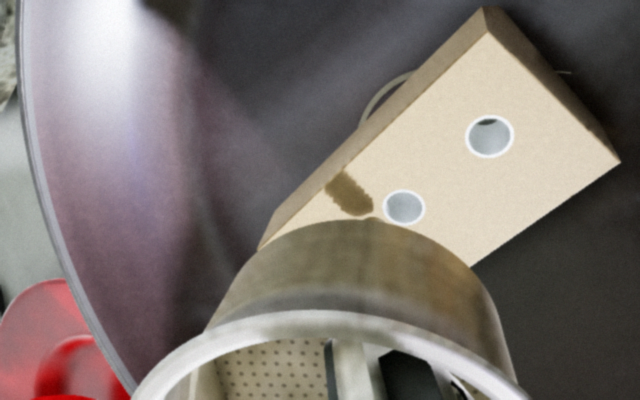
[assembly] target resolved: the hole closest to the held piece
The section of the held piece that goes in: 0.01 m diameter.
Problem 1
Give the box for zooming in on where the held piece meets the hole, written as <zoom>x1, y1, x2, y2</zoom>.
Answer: <zoom>270, 180, 440, 350</zoom>
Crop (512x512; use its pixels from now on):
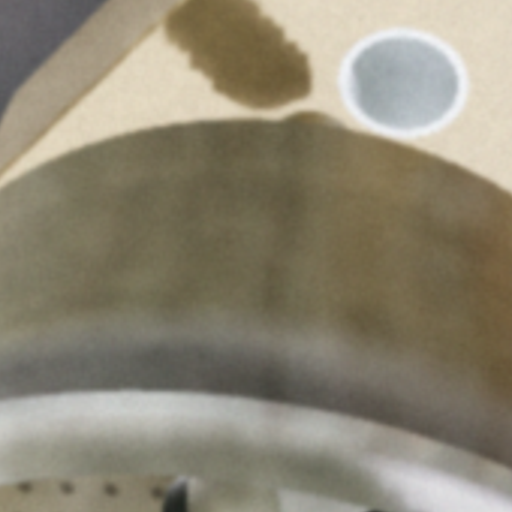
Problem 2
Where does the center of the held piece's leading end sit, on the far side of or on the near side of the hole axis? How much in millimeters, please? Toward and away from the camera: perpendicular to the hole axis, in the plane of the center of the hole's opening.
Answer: Far side, 6.3 mm
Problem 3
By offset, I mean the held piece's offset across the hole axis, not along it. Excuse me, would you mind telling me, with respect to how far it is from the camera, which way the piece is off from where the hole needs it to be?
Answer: Too far from the camera
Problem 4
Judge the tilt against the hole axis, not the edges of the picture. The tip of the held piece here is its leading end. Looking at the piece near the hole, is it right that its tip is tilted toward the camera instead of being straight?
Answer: No
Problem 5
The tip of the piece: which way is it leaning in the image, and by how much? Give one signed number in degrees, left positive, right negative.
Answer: 2°
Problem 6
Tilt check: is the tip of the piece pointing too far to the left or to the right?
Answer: left
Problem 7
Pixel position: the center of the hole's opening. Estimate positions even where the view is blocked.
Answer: (402, 84)
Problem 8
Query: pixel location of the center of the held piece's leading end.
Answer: (310, 156)
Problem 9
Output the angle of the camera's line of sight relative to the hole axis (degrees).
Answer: 32°
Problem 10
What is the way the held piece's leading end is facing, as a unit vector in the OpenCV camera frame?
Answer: [0.14, -0.38, 0.91]
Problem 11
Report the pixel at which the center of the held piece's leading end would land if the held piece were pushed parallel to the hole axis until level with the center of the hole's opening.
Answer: (316, 122)
